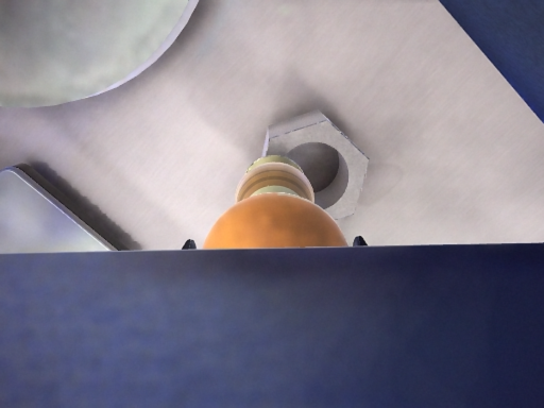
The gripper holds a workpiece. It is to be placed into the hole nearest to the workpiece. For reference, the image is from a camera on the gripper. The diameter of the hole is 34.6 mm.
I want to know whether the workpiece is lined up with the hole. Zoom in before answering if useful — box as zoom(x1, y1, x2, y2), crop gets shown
zoom(160, 80, 390, 310)
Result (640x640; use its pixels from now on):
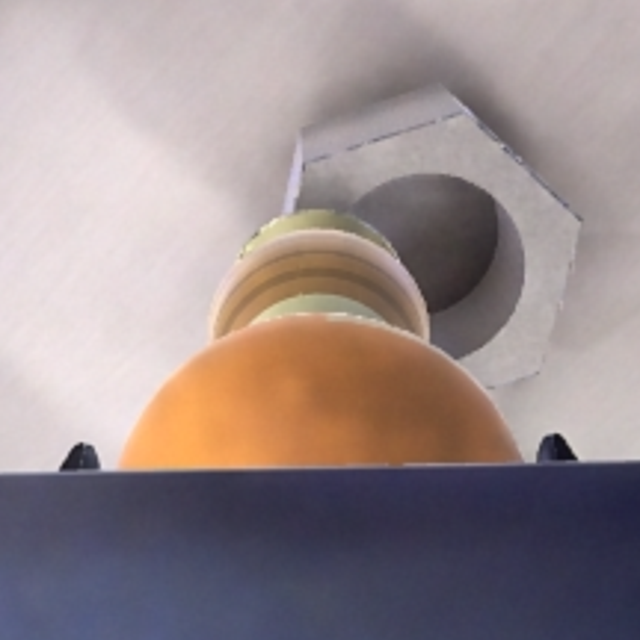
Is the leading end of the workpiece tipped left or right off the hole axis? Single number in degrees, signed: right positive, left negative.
1
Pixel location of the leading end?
[317, 295]
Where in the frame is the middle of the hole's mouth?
[425, 272]
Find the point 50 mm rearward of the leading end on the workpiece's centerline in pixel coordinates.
[319, 407]
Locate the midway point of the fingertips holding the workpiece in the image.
[319, 473]
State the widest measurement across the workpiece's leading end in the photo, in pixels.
178 px
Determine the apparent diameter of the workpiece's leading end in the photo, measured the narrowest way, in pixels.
168 px
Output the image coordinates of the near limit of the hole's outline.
[403, 175]
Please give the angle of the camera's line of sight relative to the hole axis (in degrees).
16°
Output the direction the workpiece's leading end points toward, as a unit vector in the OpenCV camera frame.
[0.00, -0.33, 0.94]
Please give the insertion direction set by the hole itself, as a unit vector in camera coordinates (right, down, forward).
[-0.02, -0.32, 0.95]
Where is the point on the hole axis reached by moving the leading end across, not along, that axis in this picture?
[429, 282]
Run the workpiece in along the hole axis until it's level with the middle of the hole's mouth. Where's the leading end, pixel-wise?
[316, 285]
